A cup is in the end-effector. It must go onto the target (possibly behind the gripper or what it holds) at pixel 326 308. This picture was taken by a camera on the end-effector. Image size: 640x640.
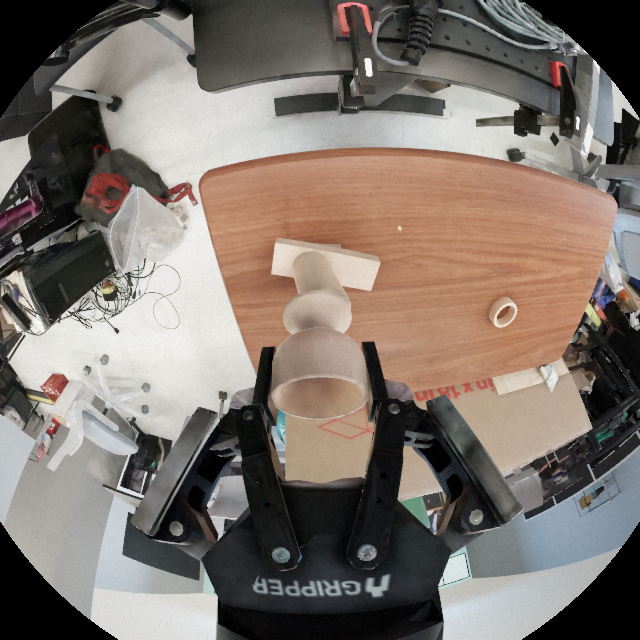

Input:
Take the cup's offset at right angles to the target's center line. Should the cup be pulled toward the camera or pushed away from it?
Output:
pushed

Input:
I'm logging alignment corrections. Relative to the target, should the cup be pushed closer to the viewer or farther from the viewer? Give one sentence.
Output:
It should be pushed farther from the viewer.

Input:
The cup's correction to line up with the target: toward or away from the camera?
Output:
Away

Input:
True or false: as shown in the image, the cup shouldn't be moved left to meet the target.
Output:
True

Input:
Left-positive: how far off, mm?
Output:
6.2 mm

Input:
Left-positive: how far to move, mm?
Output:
-6.2 mm

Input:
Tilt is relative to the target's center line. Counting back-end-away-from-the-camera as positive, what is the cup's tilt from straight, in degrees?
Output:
9 degrees

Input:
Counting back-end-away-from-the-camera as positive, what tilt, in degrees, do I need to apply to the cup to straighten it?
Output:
-9 degrees
